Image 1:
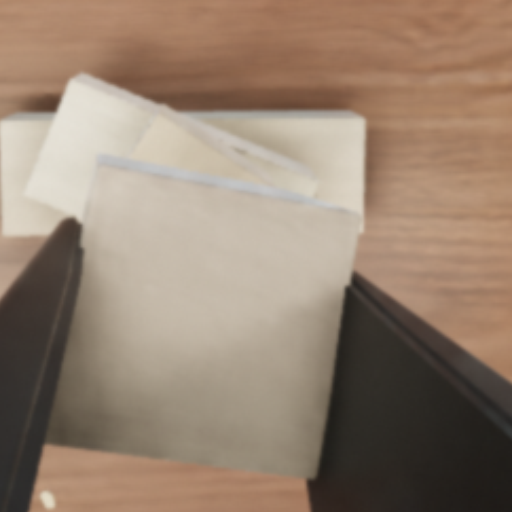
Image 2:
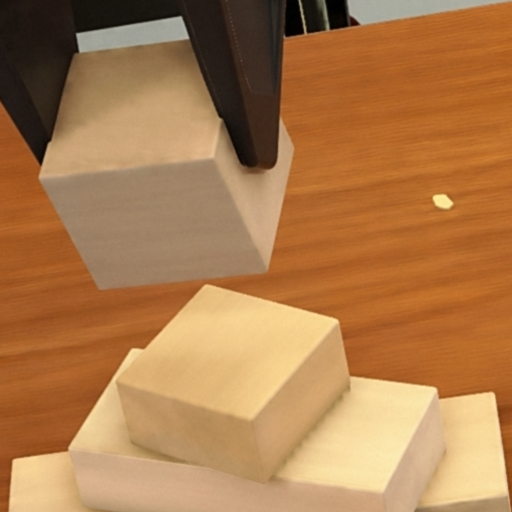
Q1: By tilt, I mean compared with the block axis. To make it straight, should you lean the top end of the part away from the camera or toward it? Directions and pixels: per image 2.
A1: away
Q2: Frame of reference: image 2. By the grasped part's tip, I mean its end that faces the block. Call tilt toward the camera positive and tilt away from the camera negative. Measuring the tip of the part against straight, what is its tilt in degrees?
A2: -7.3°
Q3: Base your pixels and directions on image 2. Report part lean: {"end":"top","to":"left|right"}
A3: {"end":"top","to":"left"}
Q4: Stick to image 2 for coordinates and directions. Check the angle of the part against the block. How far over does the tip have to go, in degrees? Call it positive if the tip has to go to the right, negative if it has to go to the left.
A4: -10.2°
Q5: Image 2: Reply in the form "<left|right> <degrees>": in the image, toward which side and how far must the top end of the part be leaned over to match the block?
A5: right 10.2
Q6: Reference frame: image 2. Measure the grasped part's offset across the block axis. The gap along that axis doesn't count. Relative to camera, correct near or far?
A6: Far
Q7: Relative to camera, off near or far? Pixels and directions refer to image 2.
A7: Near
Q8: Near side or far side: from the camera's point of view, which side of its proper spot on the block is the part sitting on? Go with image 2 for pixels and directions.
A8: Near side
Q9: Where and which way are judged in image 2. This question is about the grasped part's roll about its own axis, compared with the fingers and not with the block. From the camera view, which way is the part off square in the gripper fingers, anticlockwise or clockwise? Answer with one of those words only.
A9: clockwise
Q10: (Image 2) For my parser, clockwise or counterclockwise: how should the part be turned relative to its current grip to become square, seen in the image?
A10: counterclockwise
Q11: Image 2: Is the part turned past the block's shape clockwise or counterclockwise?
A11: counterclockwise
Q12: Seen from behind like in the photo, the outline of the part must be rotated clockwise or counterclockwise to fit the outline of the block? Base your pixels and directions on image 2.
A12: clockwise
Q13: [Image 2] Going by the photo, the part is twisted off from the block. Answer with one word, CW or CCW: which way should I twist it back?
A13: CW
